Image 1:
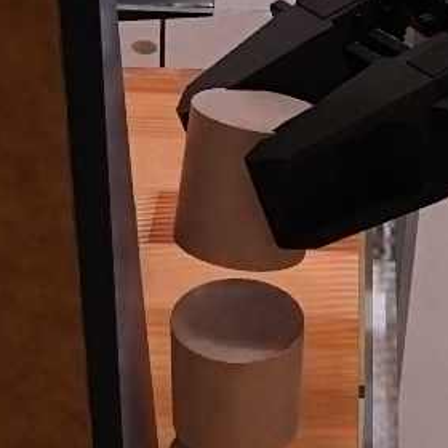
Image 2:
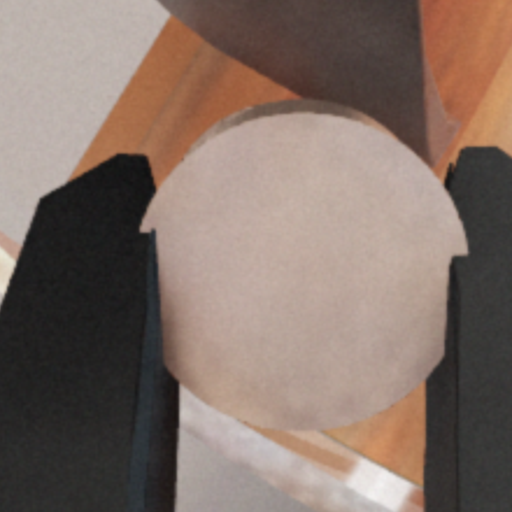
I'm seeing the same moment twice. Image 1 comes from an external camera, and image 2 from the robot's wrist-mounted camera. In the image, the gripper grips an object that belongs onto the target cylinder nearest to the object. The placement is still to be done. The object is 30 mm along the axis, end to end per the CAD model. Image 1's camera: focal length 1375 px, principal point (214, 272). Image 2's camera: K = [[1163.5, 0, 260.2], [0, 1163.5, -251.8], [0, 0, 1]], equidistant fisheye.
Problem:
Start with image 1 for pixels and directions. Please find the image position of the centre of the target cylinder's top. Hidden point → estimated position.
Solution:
(237, 318)
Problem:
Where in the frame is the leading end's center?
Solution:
(239, 243)
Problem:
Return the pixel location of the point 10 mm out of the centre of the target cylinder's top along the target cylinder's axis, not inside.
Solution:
(238, 281)
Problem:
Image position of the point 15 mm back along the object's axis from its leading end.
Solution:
(249, 177)
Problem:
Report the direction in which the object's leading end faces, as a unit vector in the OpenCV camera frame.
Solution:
[-0.14, 0.90, 0.41]
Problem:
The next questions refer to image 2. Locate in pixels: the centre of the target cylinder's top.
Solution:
(279, 214)
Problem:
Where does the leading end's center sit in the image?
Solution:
(301, 225)
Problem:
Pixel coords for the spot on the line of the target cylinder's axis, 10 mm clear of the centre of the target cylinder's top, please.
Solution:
(265, 207)
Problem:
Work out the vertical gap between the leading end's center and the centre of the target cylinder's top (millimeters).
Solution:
16.0 mm
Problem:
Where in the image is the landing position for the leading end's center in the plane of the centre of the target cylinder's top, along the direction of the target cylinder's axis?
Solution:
(319, 234)
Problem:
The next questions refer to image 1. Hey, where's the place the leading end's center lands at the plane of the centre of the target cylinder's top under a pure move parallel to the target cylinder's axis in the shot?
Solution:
(238, 302)
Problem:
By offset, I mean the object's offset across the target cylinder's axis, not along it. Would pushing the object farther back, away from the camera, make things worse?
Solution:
Yes
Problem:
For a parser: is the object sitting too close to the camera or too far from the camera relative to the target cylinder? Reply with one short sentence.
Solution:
It is too far from the camera.
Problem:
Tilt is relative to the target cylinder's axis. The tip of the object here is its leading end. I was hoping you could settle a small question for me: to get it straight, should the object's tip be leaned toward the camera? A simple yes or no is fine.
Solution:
No
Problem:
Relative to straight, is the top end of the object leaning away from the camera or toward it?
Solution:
It leans 13 degrees away from the camera.
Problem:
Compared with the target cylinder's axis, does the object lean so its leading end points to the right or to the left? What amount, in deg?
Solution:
left, 8°
